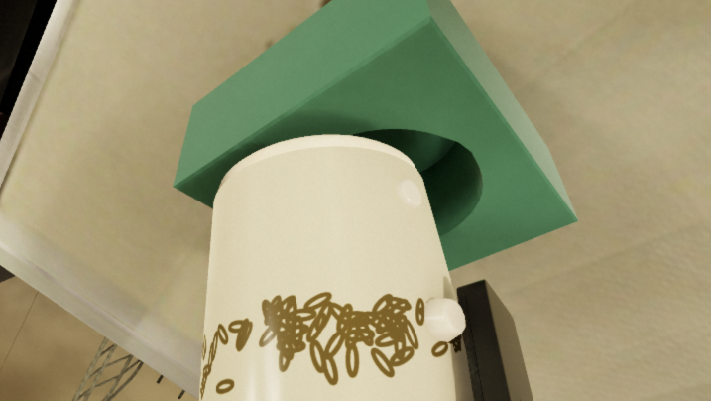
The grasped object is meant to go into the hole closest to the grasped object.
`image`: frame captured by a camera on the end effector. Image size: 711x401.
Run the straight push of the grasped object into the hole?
Not yet. Swing the grasped object's tail end 4.0° left and 9.6° to the near side, pivoting on its leading end. Shift the grasped object 20.5 mm right and 15.5 mm to the far side. Then guide it straight in.
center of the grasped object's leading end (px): (320, 188)
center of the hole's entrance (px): (385, 199)
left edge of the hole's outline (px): (285, 205)
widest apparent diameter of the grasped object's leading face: 195 px
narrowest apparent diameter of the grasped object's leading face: 97 px
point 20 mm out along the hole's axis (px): (390, 250)
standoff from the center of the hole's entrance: 6.2 mm
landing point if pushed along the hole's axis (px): (320, 173)
